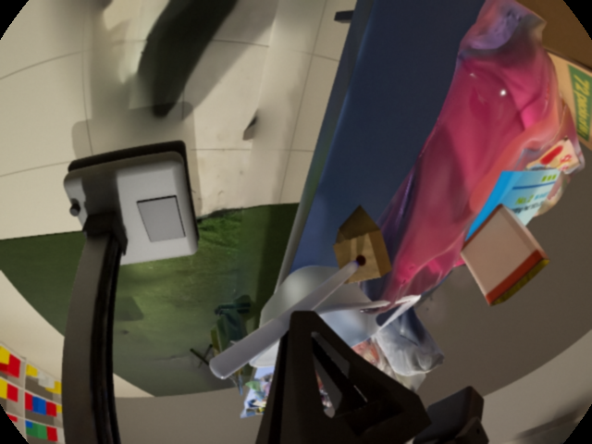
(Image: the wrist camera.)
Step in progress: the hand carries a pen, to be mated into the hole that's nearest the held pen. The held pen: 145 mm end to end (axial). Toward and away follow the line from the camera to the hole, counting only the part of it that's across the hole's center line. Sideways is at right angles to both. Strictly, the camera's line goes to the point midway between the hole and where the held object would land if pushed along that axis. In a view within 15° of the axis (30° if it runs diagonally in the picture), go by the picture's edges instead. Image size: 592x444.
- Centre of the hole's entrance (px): (360, 260)
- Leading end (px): (355, 264)
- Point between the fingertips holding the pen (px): (298, 315)
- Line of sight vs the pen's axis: 30 deg
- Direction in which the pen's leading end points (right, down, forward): [0.58, -0.18, 0.79]
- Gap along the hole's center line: 0.0023 m
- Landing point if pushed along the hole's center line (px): (356, 263)
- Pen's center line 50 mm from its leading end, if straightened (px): (318, 278)

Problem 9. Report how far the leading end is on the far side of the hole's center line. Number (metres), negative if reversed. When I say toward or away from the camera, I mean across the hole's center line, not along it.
0.0048

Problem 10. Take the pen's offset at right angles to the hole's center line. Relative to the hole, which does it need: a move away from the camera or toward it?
toward

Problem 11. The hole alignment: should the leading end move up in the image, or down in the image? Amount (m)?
Up, 0.0011 m

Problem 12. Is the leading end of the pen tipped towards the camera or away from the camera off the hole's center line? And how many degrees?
Away, 5 deg

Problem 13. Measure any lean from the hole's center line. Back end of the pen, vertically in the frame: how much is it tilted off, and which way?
9°, down
